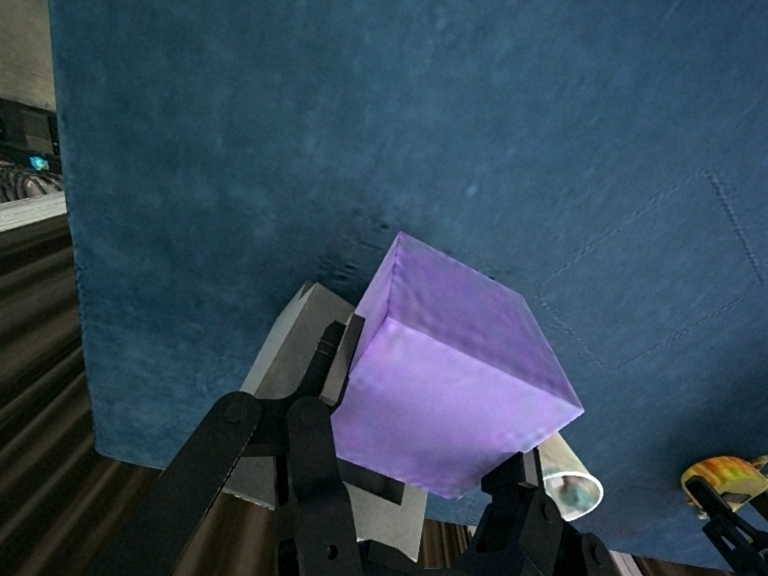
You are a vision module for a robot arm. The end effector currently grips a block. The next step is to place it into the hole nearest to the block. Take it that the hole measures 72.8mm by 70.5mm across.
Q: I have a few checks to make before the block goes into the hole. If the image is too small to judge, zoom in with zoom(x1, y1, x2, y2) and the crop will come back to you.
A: zoom(190, 166, 600, 576)
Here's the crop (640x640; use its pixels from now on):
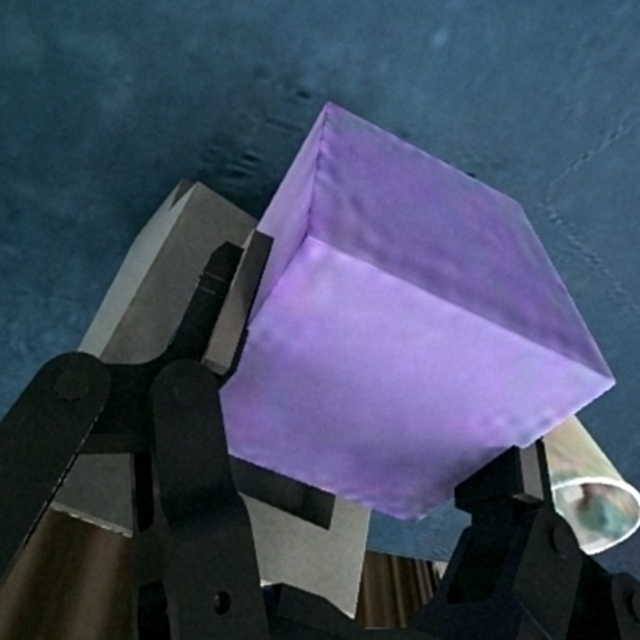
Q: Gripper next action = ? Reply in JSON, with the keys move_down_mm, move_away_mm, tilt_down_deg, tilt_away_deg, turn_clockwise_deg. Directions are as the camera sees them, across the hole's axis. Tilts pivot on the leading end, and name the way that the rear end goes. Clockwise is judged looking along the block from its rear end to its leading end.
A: {"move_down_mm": 0.1, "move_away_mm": 0.7, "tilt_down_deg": 24, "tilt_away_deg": -1, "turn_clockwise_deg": -1}
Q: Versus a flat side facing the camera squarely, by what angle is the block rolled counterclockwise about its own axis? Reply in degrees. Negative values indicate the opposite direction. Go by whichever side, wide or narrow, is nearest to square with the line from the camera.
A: 26.7
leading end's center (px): (311, 374)
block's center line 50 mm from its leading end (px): (395, 273)
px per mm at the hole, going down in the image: 3.0
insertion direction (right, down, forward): [-0.57, 0.41, 0.71]
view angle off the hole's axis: 32.8 degrees
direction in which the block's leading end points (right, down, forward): [-0.45, 0.74, 0.50]
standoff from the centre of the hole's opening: 23.7 mm
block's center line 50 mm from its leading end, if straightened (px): (428, 346)
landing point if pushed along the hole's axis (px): (273, 383)
